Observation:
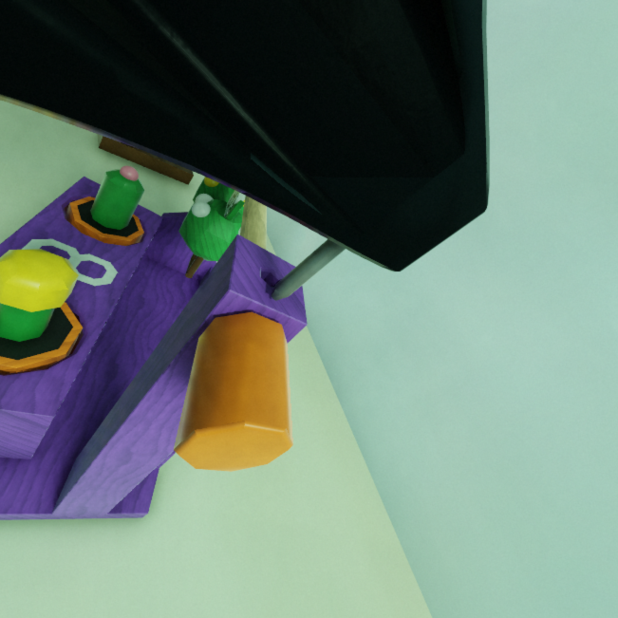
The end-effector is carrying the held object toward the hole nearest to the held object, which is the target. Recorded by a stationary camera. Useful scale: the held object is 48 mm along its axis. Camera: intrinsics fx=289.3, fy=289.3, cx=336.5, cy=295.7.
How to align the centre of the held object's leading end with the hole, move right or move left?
Left

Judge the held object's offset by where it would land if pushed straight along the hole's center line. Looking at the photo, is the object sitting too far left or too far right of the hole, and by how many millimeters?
Too far right, 3.8 mm

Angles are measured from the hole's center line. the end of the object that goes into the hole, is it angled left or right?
left

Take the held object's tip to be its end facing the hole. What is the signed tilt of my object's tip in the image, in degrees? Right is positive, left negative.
-7°

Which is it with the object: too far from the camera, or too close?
Too close to the camera, 7.6 mm.

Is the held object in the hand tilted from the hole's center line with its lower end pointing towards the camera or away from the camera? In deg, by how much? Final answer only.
Towards, 4°

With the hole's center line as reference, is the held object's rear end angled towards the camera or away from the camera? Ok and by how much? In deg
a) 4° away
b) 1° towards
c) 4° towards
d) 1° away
a
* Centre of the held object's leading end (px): (273, 297)
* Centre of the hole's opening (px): (271, 277)
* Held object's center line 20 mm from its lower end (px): (333, 246)
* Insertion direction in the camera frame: [-0.66, 0.62, 0.43]
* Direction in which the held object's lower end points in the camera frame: [-0.75, 0.57, 0.34]

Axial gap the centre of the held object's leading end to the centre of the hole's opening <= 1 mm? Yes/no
Yes
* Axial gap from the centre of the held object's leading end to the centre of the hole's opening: 0.6 mm
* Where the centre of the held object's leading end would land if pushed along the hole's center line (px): (272, 299)
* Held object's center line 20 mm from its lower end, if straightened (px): (325, 240)
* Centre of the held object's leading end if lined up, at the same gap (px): (272, 276)
